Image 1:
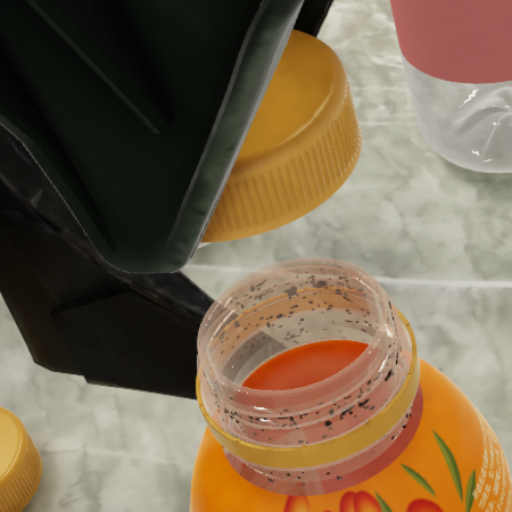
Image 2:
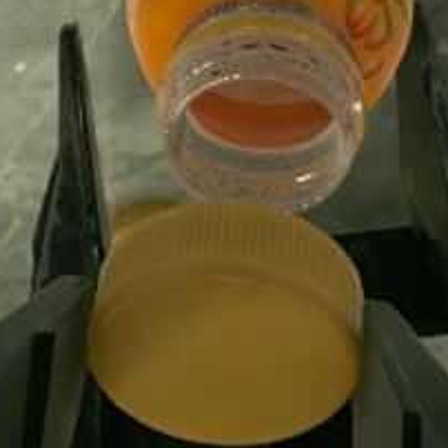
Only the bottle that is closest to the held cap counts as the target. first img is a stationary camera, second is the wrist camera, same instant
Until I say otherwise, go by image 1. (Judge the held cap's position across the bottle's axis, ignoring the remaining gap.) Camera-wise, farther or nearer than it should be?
Farther
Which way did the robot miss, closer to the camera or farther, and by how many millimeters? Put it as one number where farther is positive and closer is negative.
+2.9 mm
